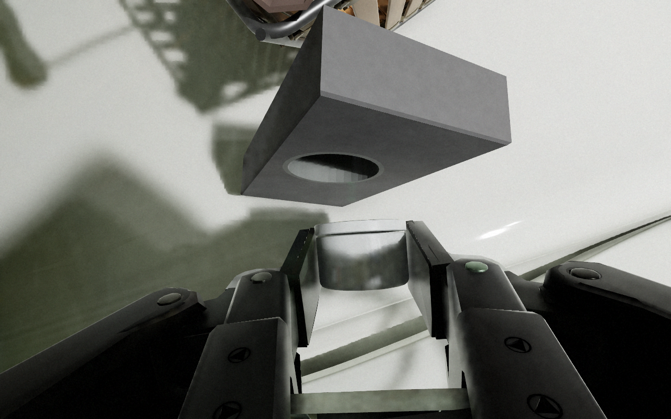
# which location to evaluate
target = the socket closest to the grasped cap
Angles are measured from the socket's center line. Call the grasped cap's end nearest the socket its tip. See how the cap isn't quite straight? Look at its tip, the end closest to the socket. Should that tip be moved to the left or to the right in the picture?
Right

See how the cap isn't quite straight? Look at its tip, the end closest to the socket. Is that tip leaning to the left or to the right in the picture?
Left

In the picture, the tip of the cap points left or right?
left

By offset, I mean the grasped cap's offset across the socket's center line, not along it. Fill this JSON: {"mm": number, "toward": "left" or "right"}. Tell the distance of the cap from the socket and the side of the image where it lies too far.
{"mm": 9.4, "toward": "right"}

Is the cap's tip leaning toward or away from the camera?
It's leaning toward the camera.

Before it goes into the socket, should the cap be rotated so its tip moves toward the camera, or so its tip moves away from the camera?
It should be rotated so its tip moves away from the camera.
